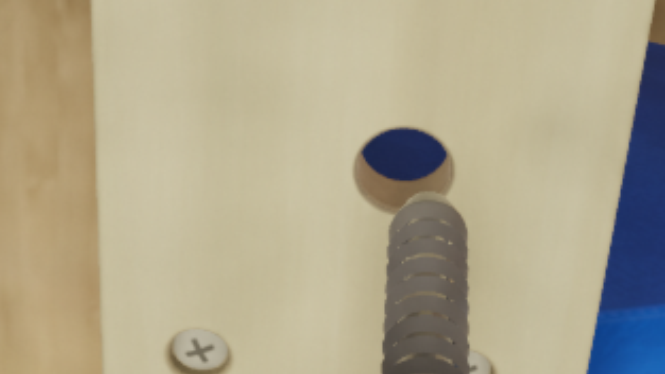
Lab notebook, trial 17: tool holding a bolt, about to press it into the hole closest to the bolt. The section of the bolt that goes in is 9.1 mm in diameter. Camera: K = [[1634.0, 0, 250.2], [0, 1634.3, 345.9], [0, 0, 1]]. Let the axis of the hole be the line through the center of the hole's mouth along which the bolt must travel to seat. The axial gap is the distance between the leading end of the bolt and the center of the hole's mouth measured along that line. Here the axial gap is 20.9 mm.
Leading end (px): [428, 211]
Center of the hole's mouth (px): [403, 172]
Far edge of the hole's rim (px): [402, 212]
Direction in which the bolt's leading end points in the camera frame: [0.09, -0.64, 0.77]
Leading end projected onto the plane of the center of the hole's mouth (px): [429, 127]
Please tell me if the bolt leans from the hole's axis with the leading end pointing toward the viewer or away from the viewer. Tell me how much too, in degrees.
Toward, 4.2°
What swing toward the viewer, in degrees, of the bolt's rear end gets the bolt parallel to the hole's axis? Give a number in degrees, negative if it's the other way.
+4.2
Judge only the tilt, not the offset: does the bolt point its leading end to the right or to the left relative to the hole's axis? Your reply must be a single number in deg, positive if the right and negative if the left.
+0.1
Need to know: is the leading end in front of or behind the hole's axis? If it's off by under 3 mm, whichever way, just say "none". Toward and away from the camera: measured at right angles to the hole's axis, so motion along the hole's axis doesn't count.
In front
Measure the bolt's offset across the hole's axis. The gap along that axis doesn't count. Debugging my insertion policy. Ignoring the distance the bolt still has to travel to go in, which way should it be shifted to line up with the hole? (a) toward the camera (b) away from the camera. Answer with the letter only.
b
